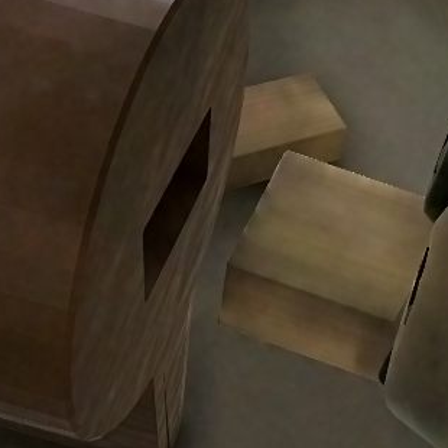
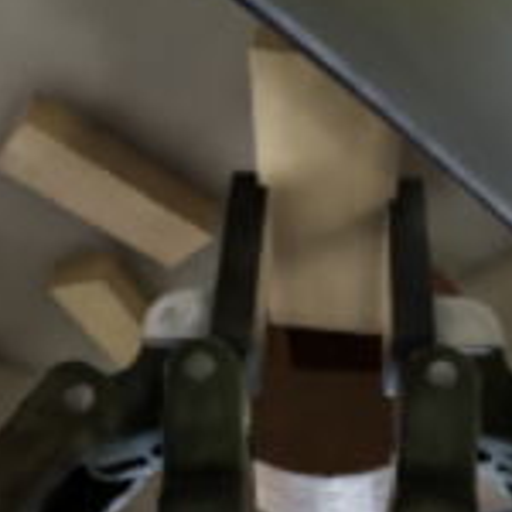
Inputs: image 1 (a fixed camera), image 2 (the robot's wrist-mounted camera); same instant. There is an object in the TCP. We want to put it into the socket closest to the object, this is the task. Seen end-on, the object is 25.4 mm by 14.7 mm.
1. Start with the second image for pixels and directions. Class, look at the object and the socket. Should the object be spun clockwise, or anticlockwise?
anticlockwise
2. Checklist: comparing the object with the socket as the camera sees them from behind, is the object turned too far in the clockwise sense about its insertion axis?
Yes
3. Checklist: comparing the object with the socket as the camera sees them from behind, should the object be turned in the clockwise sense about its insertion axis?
No
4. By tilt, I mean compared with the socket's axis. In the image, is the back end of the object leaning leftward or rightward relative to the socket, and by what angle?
Rightward, 4°
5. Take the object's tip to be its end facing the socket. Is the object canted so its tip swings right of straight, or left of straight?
Left
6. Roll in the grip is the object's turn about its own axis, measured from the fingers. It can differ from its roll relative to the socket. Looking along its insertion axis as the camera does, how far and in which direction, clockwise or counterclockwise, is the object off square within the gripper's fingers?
It's 5° clockwise off square in the fingers.
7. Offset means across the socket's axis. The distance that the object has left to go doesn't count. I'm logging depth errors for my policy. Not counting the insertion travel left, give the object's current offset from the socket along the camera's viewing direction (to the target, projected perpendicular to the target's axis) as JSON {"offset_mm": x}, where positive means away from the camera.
{"offset_mm": 3.2}
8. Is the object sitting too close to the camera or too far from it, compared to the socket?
Too far
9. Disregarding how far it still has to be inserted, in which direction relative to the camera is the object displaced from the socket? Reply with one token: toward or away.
away
